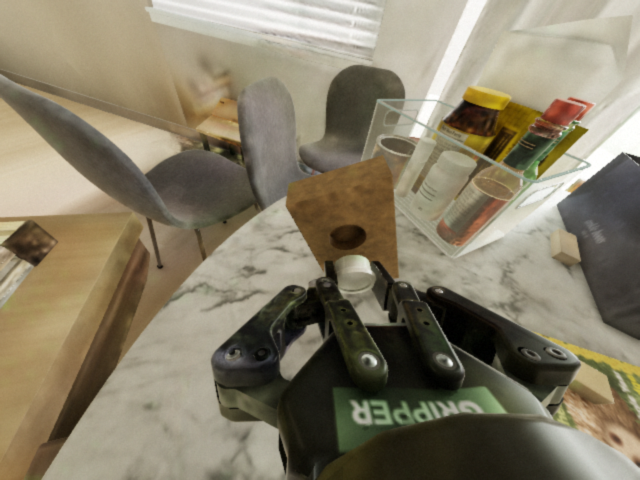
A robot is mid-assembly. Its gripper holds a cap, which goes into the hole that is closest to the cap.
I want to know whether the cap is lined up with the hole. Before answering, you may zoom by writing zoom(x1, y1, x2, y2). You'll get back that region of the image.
zoom(300, 180, 400, 280)
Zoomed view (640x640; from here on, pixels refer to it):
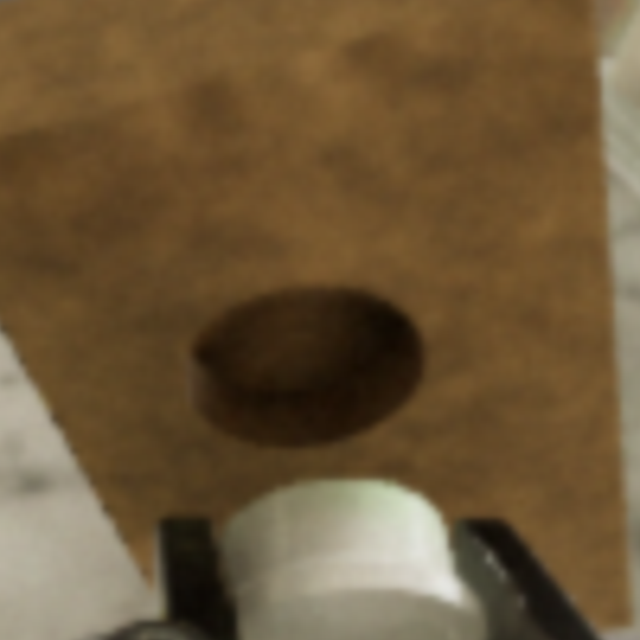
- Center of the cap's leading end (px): (329, 545)
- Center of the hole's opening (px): (303, 372)
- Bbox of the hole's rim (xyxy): [183, 286, 425, 447]
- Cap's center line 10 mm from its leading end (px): (339, 614)
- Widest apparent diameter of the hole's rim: 243 px
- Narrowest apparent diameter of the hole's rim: 160 px
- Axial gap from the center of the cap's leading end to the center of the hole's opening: 17 mm
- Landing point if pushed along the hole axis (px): (314, 441)
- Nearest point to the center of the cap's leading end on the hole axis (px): (319, 478)
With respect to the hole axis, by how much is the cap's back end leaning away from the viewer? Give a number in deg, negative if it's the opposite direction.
1
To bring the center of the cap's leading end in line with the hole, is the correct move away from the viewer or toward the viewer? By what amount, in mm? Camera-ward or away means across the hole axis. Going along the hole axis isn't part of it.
14 mm toward
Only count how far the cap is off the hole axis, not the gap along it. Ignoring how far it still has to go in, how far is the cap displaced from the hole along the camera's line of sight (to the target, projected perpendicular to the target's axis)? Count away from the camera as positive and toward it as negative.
+14 mm
